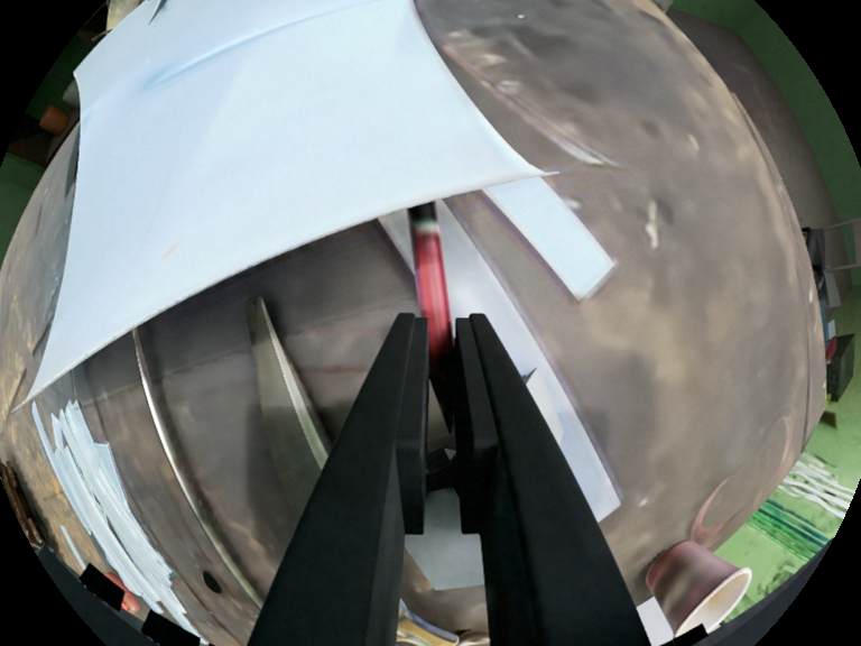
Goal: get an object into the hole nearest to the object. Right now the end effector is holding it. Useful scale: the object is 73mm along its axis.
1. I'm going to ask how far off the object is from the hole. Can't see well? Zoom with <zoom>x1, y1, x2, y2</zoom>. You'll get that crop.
<zoom>360, 300, 570, 510</zoom>
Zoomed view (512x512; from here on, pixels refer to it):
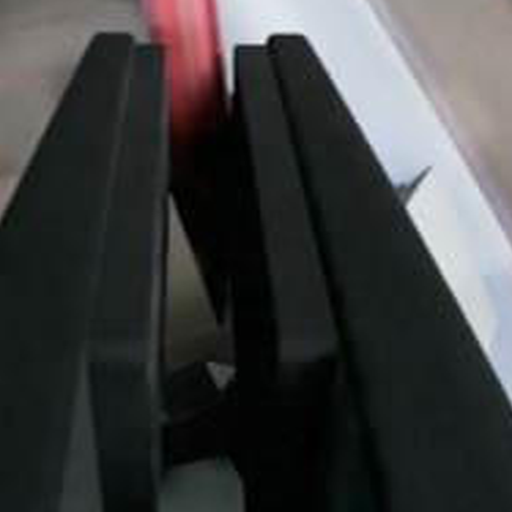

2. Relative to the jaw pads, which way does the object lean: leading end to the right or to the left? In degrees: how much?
right, 8°

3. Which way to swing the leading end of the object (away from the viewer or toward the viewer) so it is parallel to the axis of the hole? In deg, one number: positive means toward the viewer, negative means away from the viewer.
7

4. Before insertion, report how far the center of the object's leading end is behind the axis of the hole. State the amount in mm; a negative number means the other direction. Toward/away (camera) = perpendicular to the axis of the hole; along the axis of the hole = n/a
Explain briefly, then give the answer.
Leading end at (221, 325), hole at (176, 393)
Gap along the axis ≈ 1.6 mm
Pushed straight in, it lands at (227, 338)
Its miss has a component of 27.6 px away from the viewer
Scale that way ≈ 3.37 px/mm
Offset = 27.6 / 3.37 = 8.2 mm
So: 8.2

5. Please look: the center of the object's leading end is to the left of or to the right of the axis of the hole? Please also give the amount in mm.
right, 6.9 mm

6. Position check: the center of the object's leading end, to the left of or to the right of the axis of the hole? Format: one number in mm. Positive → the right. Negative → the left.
6.9

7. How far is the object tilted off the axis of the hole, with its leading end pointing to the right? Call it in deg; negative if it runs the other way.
-17

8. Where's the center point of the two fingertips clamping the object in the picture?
(199, 144)

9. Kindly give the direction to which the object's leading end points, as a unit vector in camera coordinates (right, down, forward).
[0.13, 0.99, 0.04]

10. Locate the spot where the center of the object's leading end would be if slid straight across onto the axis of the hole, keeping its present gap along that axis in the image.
(169, 379)
